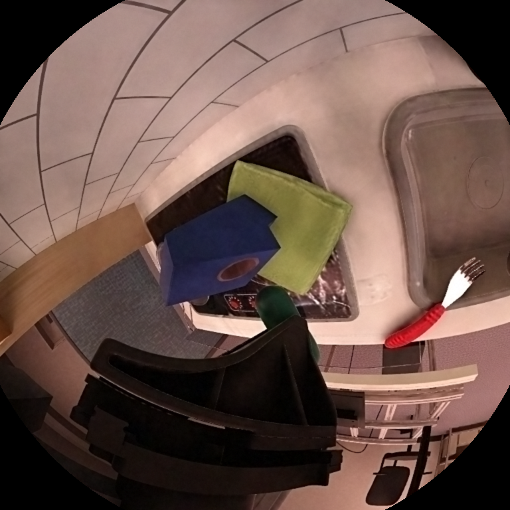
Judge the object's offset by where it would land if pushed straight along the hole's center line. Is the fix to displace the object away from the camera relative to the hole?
No

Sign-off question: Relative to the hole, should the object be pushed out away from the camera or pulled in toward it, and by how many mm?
In toward the camera, 13.4 mm

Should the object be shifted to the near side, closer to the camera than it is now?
Yes

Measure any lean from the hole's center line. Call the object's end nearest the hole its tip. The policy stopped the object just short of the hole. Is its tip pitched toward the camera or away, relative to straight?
Its tip is pitched toward the camera.

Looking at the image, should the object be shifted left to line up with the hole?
Yes
